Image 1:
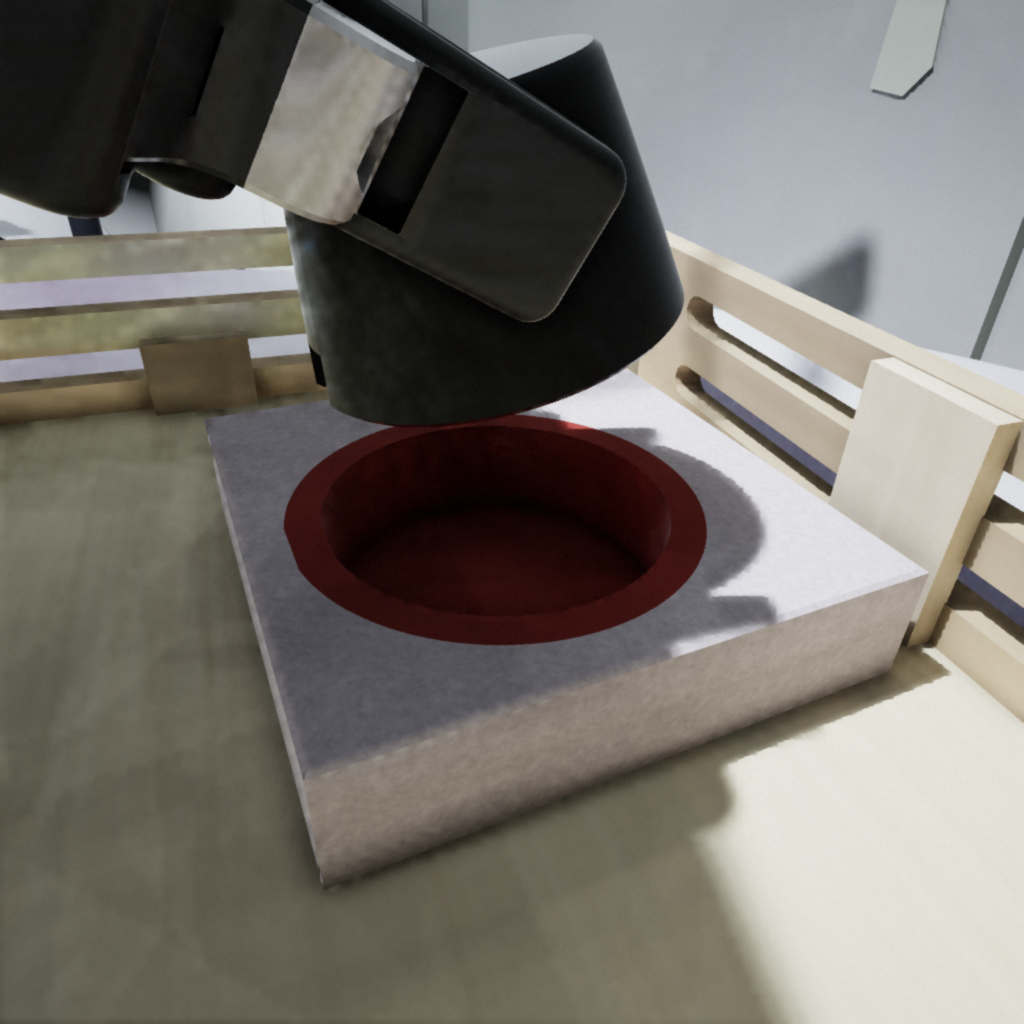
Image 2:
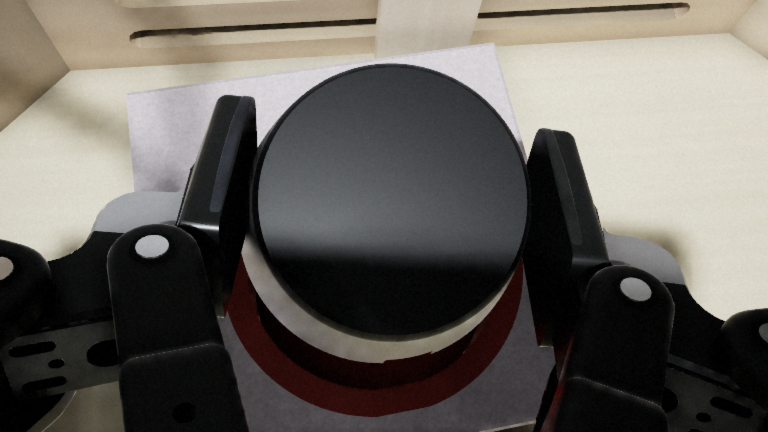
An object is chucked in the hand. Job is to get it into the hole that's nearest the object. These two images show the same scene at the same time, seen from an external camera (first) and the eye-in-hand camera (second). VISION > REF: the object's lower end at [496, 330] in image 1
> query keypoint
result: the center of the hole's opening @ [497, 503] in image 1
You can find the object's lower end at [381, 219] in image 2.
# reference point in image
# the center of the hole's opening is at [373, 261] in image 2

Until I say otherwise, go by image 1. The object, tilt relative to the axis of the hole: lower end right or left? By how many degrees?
Right, 15 deg
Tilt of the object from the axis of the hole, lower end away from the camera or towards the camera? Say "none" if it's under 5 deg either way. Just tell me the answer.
none
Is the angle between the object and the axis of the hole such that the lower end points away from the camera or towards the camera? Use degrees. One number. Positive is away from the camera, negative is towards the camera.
+4
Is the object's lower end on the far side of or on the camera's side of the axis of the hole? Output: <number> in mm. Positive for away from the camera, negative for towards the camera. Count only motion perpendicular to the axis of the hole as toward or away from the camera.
-0.2
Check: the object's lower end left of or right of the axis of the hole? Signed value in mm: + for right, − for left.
-0.7
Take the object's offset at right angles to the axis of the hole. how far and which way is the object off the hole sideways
0.7 mm left
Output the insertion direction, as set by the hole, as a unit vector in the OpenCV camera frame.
[-0.03, 0.84, 0.54]
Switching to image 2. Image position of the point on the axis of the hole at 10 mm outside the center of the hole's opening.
[375, 249]
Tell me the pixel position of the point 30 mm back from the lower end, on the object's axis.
[390, 204]
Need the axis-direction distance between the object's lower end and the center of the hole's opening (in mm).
34.4 mm
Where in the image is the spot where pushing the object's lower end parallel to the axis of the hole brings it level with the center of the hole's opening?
[374, 263]
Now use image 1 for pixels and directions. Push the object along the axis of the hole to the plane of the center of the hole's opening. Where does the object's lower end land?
[493, 503]
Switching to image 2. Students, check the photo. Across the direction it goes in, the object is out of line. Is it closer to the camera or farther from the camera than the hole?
Closer
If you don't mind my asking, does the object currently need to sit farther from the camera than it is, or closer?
farther
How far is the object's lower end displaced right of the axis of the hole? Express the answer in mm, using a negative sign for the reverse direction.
+0.1
